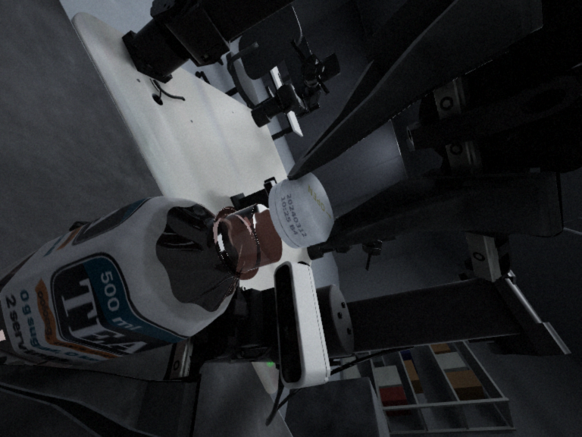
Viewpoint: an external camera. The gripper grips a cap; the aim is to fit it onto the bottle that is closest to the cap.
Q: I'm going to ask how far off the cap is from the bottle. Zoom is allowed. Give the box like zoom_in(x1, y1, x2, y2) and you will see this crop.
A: zoom_in(210, 170, 340, 300)
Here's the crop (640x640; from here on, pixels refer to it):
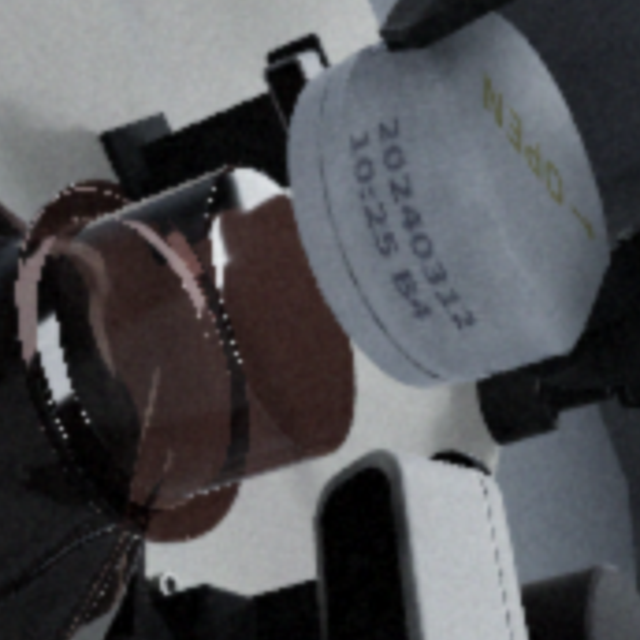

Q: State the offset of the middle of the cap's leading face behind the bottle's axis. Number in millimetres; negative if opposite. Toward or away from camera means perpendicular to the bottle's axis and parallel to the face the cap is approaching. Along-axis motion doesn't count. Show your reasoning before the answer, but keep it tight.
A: Leading end at (390, 225), bottle at (291, 305)
Gap along the axis ≈ 7.0 mm
Pushed straight on, it lands at (322, 250)
Its miss has a component of 47.5 px away from the viewer
Scale that way ≈ 4.18 px/mm
Offset = 47.5 / 4.18 = 11.4 mm
Answer: 11.4

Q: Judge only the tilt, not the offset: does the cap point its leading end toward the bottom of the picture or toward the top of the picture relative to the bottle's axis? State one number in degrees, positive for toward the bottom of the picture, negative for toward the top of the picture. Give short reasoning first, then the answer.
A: Leading end at (390, 225)
10 mm back along its center line: (488, 190)
If it were straight, that would be at (494, 187)
The difference has a component of 1.4 px toward the bottom of the picture
At about 11.62 px/mm, that's 1.4 / 11.62 = 0.1 mm
Its back end leans asin(0.1 / 10) = 1° that way, so its leading end points toward the top of the picture
Answer: -1

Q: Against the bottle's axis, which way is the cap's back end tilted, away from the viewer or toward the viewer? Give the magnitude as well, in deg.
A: 12° toward

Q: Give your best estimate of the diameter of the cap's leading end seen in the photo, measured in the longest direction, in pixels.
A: 337

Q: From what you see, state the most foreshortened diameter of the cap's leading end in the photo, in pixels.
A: 159
